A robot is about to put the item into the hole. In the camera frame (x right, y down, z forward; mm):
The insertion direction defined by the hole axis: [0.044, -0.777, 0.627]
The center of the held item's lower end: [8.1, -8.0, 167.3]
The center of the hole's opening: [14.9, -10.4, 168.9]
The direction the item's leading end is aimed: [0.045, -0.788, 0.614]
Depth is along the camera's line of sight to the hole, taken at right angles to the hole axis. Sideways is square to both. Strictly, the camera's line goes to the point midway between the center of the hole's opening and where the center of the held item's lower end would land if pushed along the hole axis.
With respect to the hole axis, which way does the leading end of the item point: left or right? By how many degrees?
0°
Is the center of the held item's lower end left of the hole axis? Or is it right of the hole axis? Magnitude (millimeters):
Left, 6.7 mm
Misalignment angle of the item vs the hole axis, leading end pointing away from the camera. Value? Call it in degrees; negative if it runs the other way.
-1
